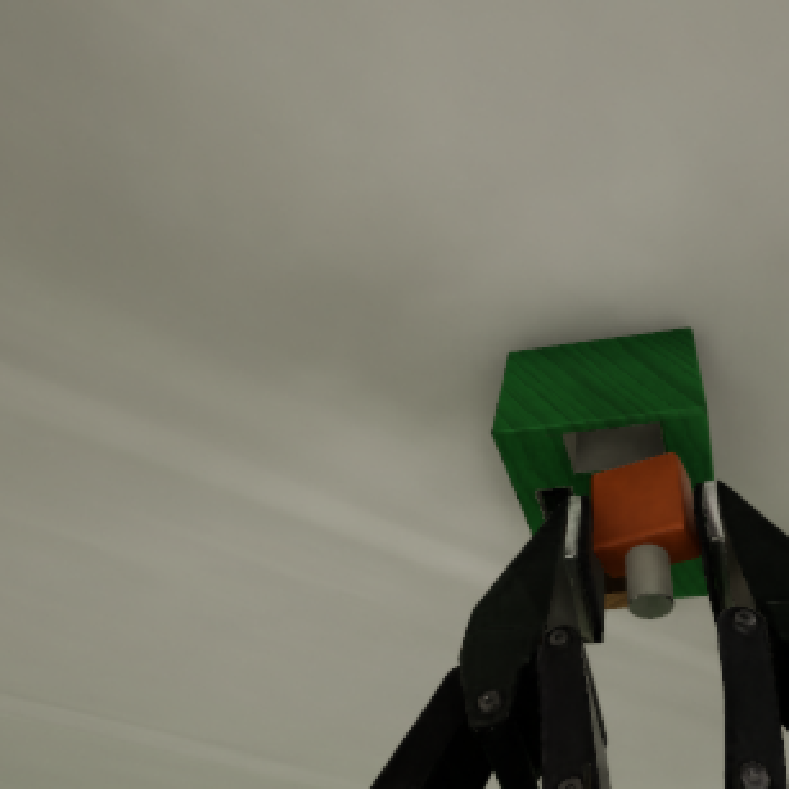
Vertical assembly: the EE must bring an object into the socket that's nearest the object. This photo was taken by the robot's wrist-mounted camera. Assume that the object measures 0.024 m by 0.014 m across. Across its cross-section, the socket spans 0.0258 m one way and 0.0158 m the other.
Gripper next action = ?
Twist the object 11.9 degrees clockwise, as seen from its back end. Shift the object 6.2 mm left and 3.1 mm towards the camera. Then push it straight in.

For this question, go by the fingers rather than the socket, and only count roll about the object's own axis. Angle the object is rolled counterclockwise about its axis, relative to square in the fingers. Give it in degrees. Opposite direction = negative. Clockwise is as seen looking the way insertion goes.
13.4

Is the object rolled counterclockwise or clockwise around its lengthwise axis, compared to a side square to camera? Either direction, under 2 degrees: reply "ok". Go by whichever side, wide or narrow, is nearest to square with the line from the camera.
Counterclockwise

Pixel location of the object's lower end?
(639, 475)

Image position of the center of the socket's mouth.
(615, 450)

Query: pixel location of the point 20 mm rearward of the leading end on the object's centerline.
(645, 541)

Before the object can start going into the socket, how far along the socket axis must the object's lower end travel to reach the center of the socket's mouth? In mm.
5.7 mm

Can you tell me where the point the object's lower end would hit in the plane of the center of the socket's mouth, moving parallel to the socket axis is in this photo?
(638, 458)
